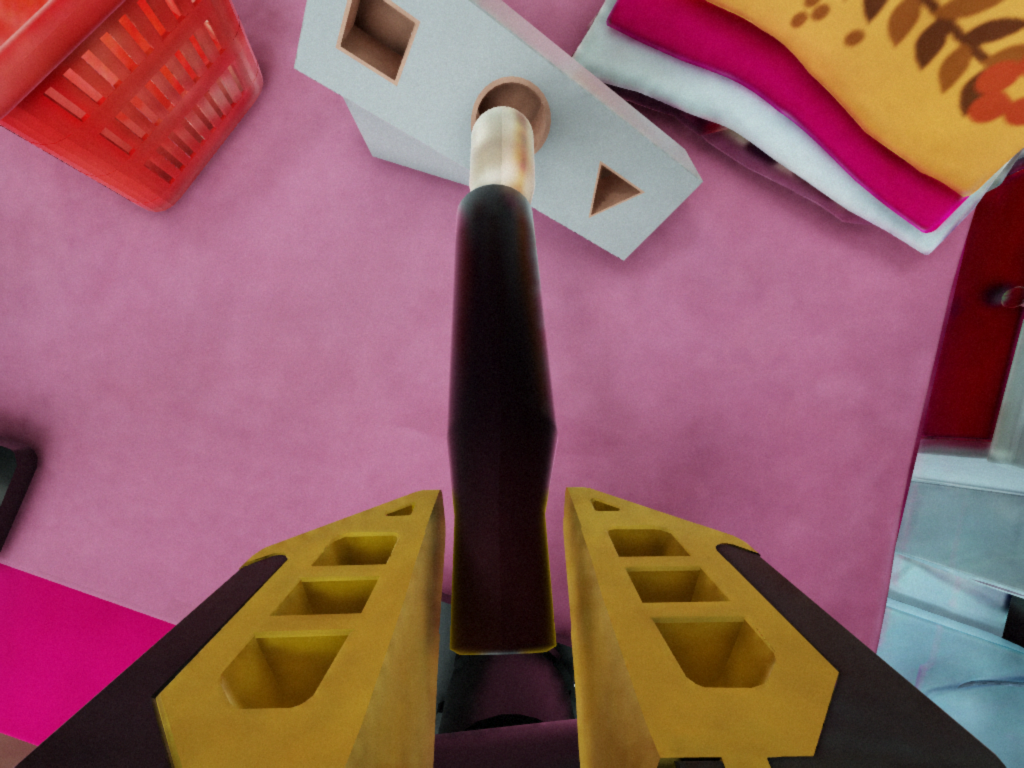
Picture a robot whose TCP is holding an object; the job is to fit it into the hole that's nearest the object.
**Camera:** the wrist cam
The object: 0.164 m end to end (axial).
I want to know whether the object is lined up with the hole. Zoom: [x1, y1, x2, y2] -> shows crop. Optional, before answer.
[330, 0, 650, 320]
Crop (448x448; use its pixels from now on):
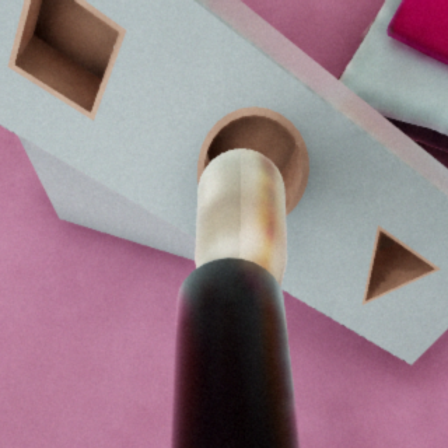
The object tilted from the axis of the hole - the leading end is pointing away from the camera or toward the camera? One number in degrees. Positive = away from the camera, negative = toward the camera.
-2
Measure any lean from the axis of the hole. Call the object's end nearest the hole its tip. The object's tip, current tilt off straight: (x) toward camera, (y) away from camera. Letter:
x
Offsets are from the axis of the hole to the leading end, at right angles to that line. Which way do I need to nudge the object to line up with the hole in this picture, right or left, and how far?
Right, 3 mm
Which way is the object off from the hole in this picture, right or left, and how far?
Left, 3 mm
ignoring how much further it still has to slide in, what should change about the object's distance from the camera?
make it farther
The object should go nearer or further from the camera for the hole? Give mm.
Further, 2 mm.
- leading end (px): (241, 193)
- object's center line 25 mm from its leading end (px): (243, 244)
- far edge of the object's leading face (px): (243, 235)
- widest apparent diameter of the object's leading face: 90 px
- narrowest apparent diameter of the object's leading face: 85 px
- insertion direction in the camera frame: [-0.03, -0.80, 0.60]
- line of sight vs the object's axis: 25 degrees
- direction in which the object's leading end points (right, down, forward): [-0.04, -0.82, 0.57]
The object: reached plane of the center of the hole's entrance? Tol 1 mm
no
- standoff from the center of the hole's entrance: 16 mm
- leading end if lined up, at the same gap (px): (254, 199)
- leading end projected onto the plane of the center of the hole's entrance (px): (240, 167)
